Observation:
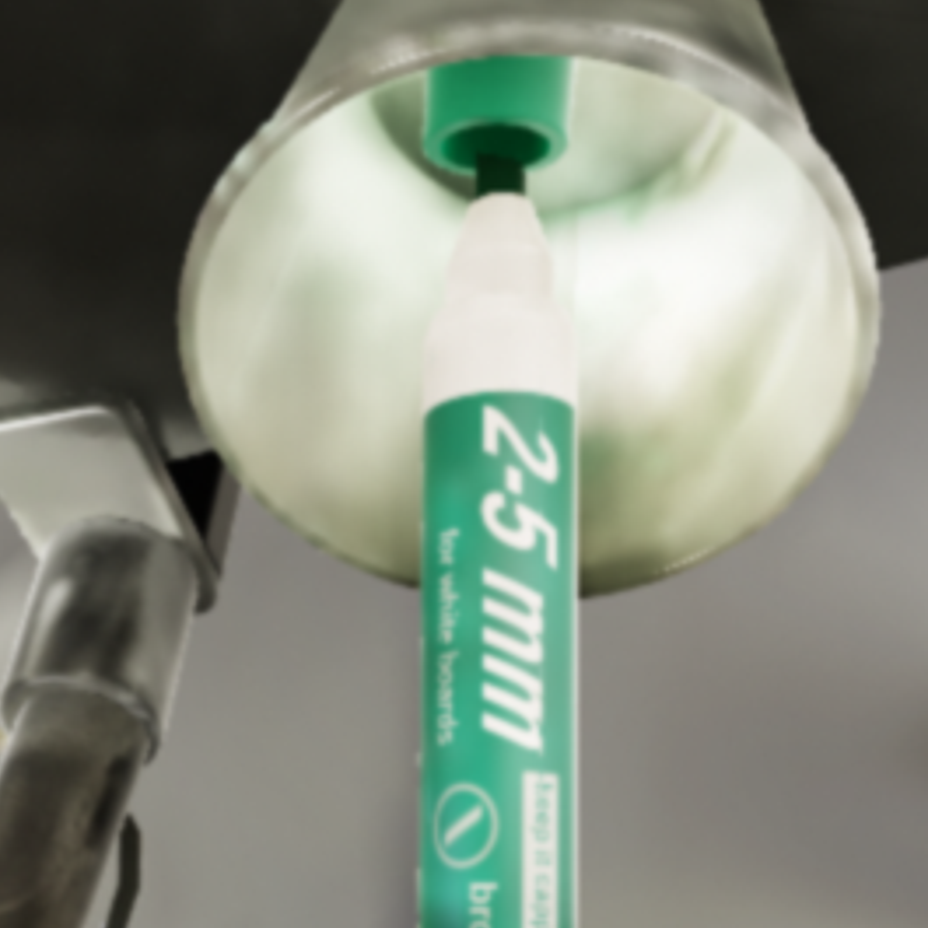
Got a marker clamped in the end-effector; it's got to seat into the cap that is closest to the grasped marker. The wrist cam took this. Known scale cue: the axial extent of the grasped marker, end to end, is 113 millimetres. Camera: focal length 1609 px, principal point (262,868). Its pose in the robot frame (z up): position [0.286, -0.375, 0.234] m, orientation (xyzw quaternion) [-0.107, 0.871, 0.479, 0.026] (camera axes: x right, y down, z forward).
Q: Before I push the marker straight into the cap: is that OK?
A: Not yet. Swing the marker's back end 2° left and 6° to the far side, pivoting on its leading end. Move the marker 2 mm to the far side. Then slide it straight in.
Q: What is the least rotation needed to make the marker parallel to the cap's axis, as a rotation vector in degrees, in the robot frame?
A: [-6, 0, -2]
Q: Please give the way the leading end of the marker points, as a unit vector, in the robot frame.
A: [0.19, -0.44, -0.88]
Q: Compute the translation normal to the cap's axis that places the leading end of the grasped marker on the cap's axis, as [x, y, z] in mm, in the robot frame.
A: [-0.3, 1.6, -1.1]
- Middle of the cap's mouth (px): (495,148)
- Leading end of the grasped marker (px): (495,153)
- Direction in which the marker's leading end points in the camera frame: [0.02, -1.00, 0.09]
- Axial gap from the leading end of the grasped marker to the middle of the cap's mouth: 1 mm
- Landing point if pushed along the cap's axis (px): (495,140)
